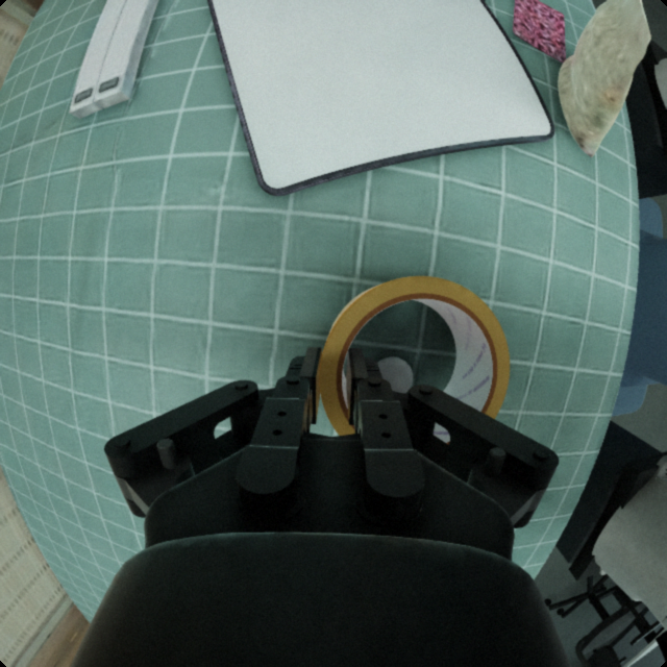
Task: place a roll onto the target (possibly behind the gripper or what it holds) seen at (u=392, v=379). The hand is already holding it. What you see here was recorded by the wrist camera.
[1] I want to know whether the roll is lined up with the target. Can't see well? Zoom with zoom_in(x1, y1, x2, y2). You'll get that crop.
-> zoom_in(270, 260, 510, 500)
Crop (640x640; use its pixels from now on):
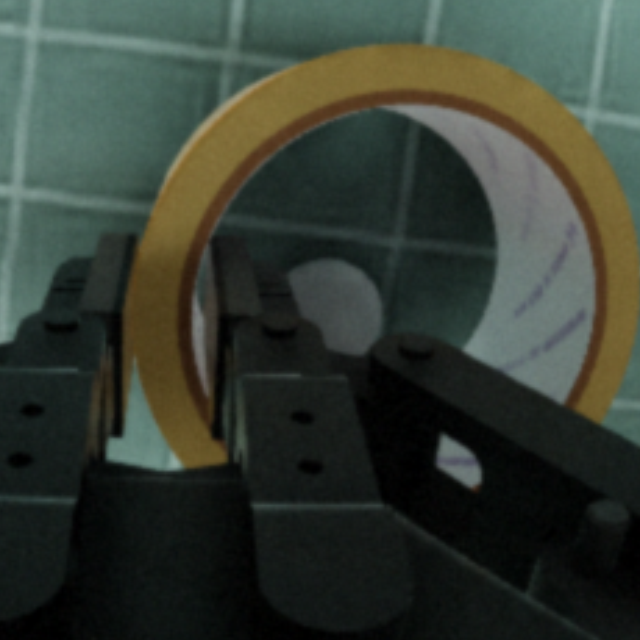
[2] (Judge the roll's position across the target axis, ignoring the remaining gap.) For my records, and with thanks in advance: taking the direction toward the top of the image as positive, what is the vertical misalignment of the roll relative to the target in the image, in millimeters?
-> +15.3 mm
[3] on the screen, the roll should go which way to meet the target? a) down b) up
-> a
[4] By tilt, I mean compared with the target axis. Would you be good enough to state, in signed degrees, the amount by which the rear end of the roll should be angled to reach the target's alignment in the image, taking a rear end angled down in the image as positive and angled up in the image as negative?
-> +4°
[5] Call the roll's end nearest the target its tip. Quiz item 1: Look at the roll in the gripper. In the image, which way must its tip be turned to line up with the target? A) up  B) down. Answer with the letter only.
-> A
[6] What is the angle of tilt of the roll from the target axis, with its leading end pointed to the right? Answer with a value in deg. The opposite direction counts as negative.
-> 1
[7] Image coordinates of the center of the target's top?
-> [326, 319]
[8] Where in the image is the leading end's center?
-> [349, 261]
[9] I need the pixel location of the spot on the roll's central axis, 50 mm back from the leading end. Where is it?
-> [399, 312]
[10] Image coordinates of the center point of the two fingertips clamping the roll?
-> [171, 297]
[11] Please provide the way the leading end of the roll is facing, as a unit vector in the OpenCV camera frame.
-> [0.03, -0.11, 0.99]
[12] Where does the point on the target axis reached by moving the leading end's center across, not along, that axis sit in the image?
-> [328, 324]
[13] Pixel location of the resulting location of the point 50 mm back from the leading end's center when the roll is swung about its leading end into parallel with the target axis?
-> [402, 331]
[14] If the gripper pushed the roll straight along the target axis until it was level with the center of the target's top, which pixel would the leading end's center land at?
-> [347, 258]
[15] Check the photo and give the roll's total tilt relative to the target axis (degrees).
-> 4°
